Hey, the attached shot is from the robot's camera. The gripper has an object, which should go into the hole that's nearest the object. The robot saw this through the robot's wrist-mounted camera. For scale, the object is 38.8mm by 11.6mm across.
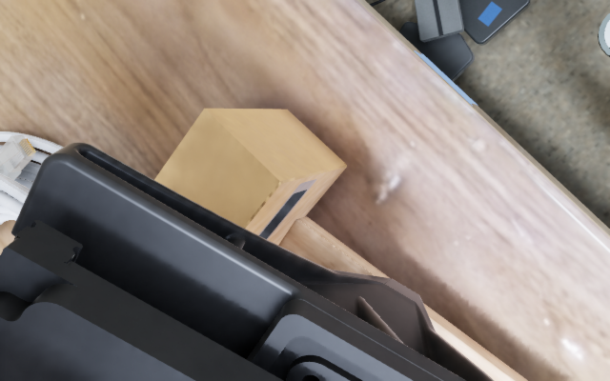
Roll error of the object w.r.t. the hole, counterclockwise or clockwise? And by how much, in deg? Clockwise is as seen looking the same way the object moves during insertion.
clockwise, 7 deg

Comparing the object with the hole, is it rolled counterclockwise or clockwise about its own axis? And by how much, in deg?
clockwise, 7 deg

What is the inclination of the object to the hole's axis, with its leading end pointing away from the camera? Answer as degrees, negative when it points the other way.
1

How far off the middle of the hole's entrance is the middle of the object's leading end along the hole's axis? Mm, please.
8 mm

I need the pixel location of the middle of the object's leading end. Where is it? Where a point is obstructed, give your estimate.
x=270, y=261

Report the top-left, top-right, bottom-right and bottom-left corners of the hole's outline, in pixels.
x=293, y=193, x=307, y=189, x=243, y=267, x=226, y=275

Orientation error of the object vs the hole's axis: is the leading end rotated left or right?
left

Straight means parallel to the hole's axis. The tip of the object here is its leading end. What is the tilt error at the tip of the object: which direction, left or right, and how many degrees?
Left, 7°

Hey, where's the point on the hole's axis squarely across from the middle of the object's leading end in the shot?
x=282, y=248

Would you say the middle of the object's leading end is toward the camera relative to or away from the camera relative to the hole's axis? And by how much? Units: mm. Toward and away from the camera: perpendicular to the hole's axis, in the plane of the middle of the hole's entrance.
away, 2 mm

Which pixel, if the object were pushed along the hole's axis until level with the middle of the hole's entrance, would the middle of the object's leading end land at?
x=255, y=245

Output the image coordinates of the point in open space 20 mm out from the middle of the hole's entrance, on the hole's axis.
x=307, y=273

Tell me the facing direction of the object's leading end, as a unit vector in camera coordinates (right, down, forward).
[-0.79, -0.58, 0.21]

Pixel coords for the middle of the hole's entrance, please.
x=266, y=232

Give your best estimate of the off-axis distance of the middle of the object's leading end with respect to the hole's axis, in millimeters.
6 mm
